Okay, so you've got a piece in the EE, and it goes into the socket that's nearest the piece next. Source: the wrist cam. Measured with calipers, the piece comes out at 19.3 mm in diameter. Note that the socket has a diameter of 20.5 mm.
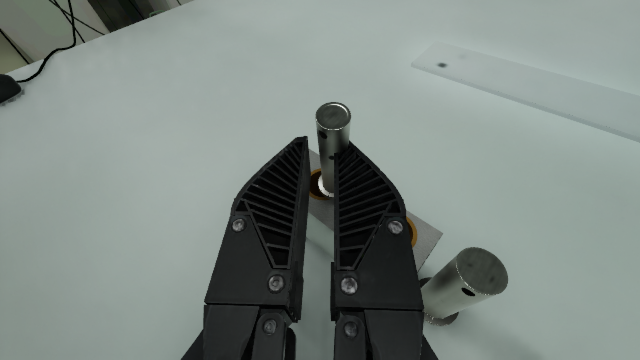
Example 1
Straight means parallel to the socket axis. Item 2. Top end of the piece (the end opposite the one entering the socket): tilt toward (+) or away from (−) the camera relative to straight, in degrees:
11°
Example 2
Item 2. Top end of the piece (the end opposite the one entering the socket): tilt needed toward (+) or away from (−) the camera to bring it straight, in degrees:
-11°
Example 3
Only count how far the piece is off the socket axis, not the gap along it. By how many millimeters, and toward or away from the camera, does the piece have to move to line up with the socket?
4 mm away from the camera.
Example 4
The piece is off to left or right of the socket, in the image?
Right
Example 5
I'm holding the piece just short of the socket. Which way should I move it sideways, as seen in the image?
Left.
